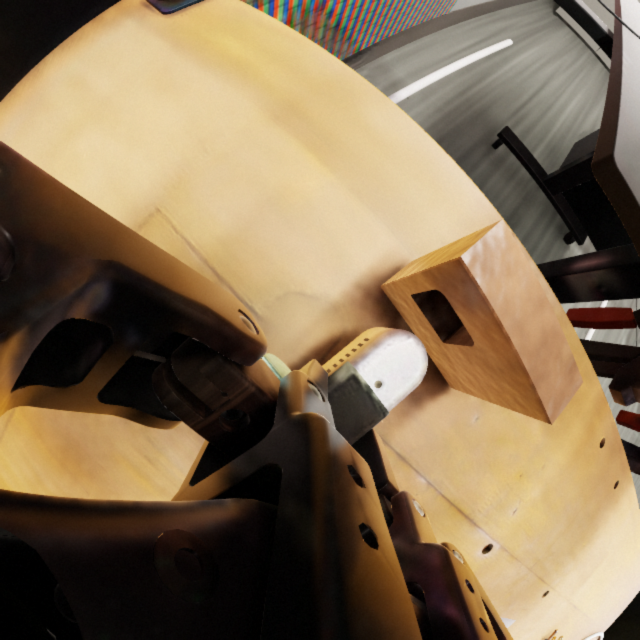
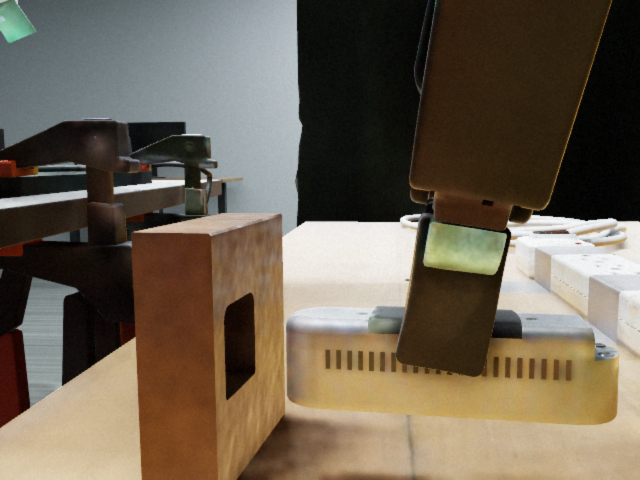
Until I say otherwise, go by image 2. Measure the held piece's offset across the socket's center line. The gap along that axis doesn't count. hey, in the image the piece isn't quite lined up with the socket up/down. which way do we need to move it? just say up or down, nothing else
up

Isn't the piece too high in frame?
No

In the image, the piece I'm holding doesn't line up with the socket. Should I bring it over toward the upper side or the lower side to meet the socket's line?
upper

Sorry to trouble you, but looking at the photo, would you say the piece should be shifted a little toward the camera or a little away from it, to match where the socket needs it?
away
